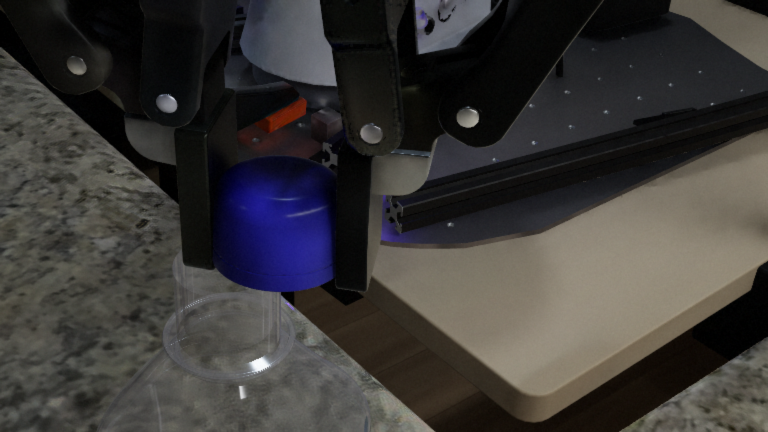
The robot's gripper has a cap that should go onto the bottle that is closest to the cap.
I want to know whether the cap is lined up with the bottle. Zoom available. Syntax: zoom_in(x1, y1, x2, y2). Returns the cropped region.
zoom_in(0, 12, 420, 432)
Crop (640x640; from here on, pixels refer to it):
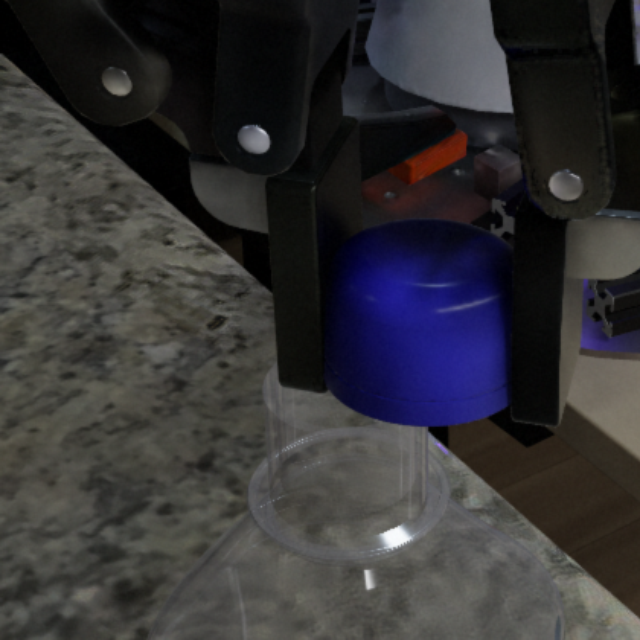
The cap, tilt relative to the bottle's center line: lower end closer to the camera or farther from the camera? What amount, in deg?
closer, 5°
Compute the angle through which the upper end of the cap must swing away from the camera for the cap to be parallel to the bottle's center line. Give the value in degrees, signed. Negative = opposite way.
-5
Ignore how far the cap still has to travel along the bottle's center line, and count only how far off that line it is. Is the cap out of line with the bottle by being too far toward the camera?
Yes
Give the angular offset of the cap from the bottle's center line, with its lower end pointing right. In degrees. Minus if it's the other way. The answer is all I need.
-1
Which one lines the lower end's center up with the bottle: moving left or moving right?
left
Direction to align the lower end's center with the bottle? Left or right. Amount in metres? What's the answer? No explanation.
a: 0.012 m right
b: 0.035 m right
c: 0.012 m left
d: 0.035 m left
c
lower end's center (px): (425, 372)
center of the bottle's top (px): (345, 384)
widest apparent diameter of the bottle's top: 166 px
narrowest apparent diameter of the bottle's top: 97 px
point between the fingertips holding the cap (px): (431, 370)
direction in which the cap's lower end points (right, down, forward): [-0.07, 0.88, 0.48]
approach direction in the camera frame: [-0.06, 0.83, 0.55]
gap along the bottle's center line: 0.005 m
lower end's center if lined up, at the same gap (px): (345, 358)
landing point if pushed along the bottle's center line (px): (425, 398)
